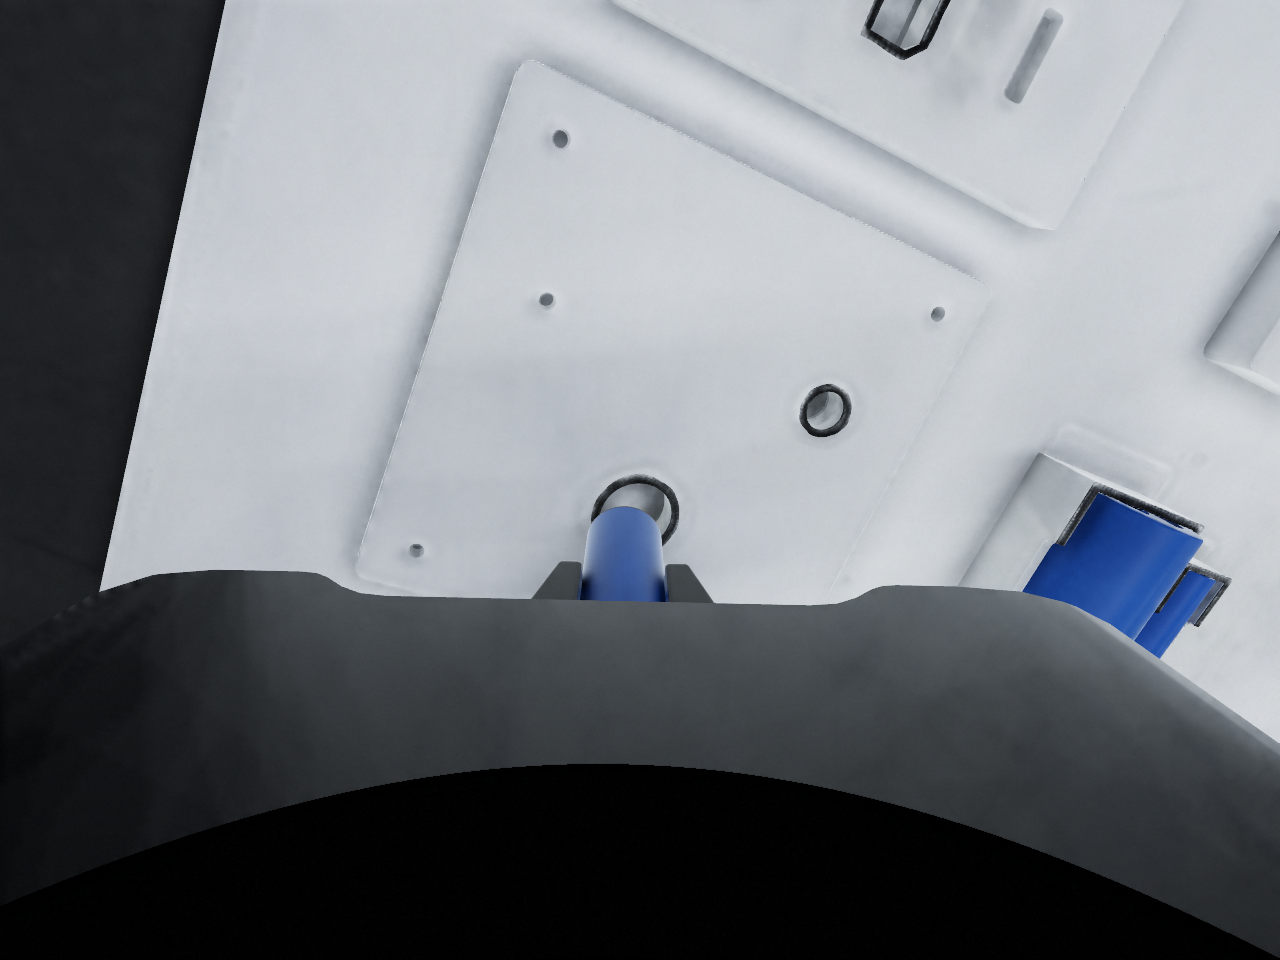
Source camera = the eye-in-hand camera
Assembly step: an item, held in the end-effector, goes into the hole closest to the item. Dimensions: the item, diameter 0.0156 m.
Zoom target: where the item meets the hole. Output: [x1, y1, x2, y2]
[510, 450, 710, 650]
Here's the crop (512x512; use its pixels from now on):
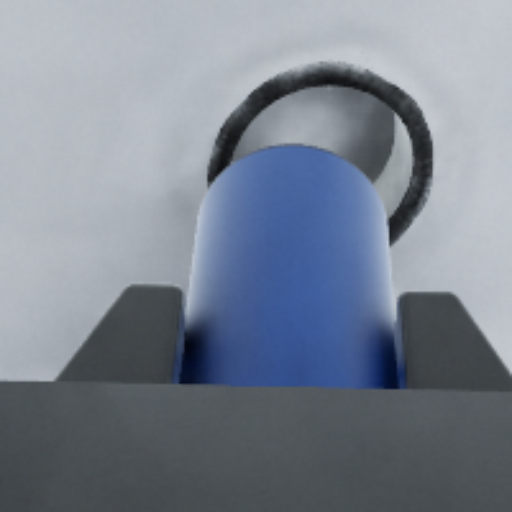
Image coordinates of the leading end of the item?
(292, 228)
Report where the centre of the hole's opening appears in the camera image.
(322, 172)
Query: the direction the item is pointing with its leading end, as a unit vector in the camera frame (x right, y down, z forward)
[-0.01, -0.37, 0.93]
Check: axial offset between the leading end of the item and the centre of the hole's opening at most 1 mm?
no
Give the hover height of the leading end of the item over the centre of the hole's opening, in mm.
14 mm
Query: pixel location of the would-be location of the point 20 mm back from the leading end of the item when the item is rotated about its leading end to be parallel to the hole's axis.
(340, 353)
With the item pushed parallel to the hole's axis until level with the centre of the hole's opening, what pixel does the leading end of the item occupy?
(263, 154)
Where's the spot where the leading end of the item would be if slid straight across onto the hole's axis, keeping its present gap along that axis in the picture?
(355, 246)
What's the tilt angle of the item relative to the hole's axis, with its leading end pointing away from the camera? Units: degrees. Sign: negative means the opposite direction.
5
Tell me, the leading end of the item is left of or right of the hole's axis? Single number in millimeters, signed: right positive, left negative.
-4
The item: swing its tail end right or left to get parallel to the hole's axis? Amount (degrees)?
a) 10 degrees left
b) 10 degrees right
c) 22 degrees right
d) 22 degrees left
b
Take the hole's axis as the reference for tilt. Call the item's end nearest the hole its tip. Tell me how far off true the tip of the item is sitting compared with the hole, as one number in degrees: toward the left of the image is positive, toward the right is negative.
-10°
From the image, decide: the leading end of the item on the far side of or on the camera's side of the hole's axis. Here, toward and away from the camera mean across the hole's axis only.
camera's side
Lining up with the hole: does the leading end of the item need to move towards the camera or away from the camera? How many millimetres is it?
away, 4 mm
